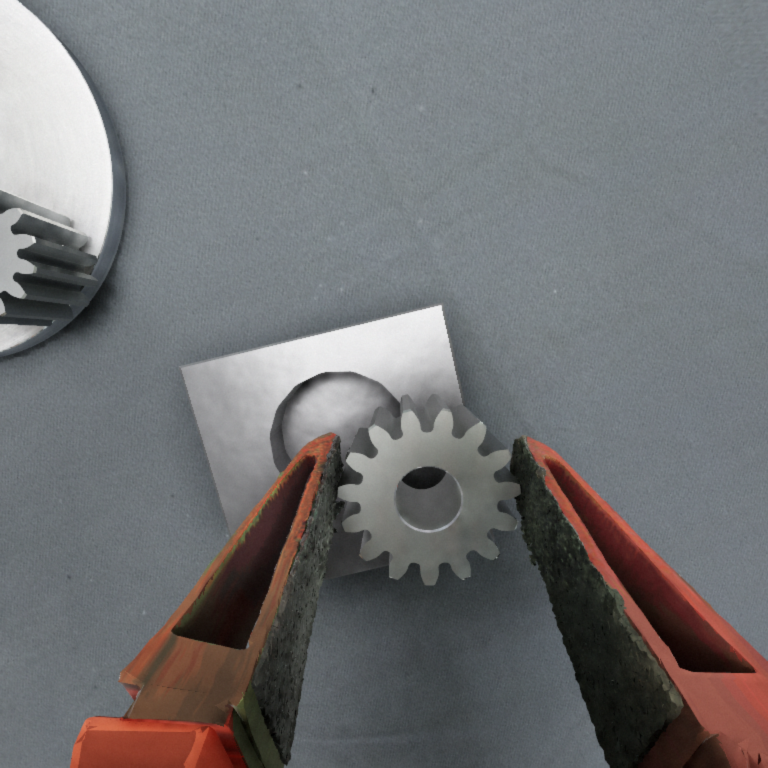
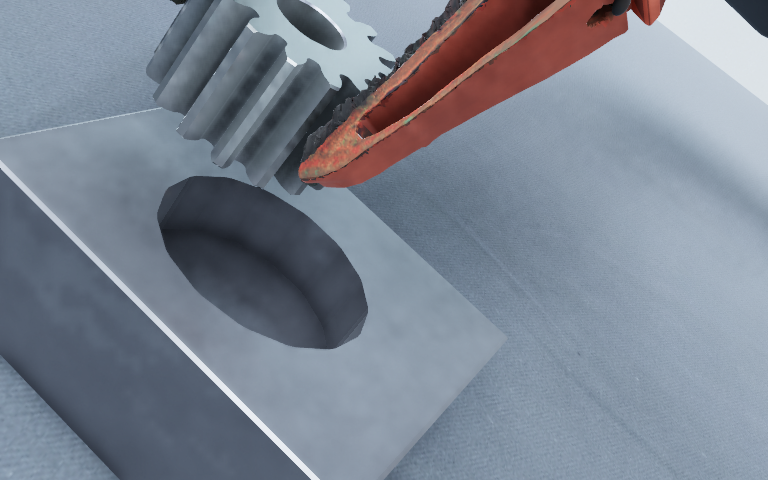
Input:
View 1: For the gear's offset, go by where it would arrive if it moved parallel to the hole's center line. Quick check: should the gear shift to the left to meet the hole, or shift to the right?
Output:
It should shift to the left.
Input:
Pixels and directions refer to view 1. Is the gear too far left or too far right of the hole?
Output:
right
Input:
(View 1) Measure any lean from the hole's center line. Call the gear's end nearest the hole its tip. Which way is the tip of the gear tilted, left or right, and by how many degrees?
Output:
Right, 3 degrees
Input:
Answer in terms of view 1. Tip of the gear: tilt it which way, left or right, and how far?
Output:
3° to the left
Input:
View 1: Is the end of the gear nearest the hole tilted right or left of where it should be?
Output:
right
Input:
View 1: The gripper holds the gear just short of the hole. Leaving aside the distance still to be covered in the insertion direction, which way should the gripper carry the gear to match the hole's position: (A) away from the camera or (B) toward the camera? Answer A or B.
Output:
B
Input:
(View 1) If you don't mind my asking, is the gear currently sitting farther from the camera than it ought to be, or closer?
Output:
farther
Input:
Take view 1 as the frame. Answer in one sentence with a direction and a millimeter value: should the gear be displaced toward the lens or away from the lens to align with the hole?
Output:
It should be displaced 3.6 mm toward the lens.
